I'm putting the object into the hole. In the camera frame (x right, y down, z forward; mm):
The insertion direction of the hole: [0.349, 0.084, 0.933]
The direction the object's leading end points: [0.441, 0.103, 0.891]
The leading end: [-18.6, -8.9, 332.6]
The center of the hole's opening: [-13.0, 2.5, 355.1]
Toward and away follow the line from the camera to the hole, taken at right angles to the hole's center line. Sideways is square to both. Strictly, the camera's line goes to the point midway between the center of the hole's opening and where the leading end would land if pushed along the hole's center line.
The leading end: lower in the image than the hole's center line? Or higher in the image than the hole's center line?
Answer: higher

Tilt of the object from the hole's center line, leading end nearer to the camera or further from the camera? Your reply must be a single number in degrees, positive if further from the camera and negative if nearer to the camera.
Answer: -6

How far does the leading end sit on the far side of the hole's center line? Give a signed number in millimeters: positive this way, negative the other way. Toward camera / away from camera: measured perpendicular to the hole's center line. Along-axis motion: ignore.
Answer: -0.5
